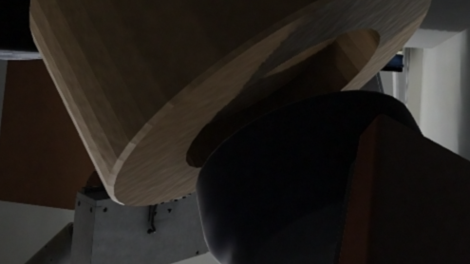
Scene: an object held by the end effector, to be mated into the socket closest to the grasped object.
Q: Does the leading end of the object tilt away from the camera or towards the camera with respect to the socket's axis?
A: away

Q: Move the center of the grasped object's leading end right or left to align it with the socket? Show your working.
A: Leading end at [307, 158], socket at [289, 101]
Gap along the axis ≈ 8.9 mm
Pushed straight in, it lands at [276, 110]
Its miss has a component of 15.6 px left
Scale that way ≈ 6.4 px/mm
Offset = 15.6 / 6.4 = 2.4 mm
Final answer: right

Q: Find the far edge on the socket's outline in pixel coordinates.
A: [300, 121]

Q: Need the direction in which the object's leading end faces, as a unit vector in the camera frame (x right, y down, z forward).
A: [-0.33, -0.71, 0.63]

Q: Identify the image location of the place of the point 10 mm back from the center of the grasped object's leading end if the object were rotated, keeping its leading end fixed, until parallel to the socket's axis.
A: [345, 217]
